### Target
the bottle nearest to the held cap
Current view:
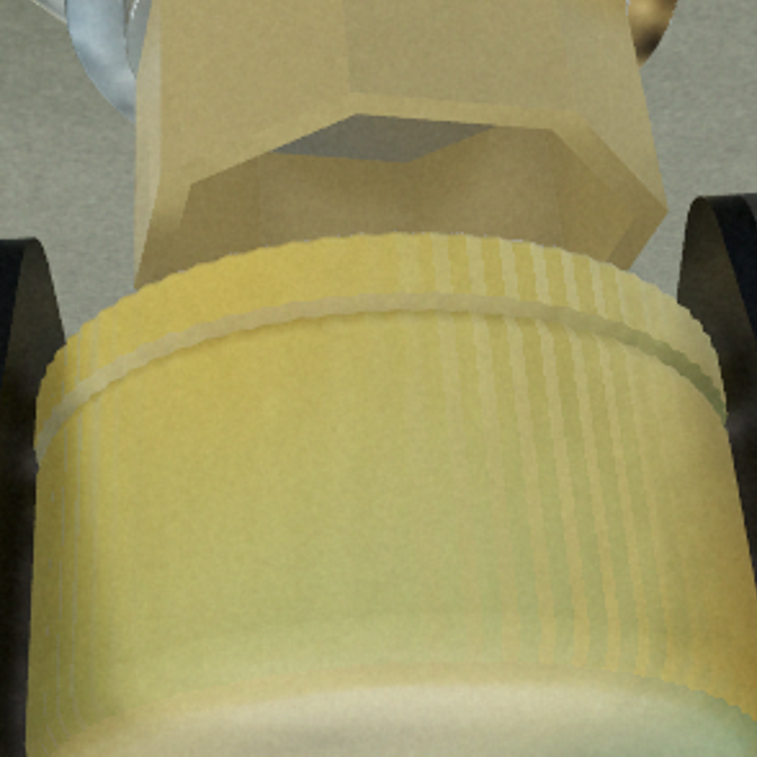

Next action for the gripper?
Move the held cap 2 mm right and 2 mm towards the camera. Then push it straight on.
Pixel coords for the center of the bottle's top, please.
x=396, y=251
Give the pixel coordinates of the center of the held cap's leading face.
x=376, y=408
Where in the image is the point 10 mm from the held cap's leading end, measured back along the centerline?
x=390, y=623
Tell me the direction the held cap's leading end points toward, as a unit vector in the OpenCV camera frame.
[-0.03, -0.81, 0.58]
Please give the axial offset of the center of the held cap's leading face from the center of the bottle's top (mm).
7 mm
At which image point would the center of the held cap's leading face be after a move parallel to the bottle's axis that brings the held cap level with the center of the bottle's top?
x=365, y=273
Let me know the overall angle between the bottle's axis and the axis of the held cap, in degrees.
0.7°
